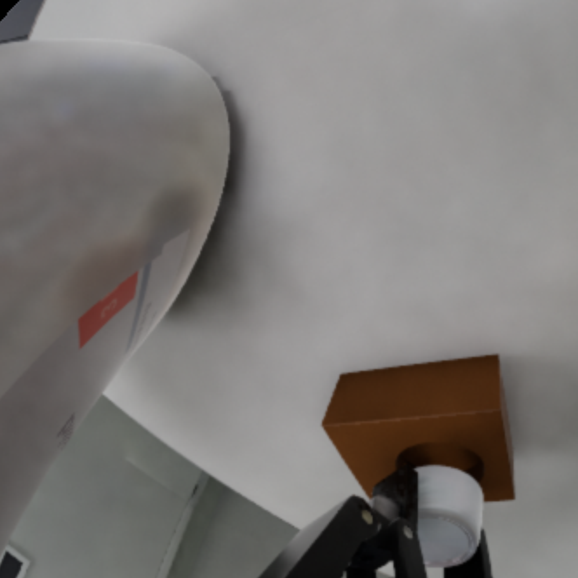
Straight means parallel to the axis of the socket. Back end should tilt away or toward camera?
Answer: away
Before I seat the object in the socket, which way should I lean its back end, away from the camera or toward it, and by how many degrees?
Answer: Away from the camera, by 11 degrees.
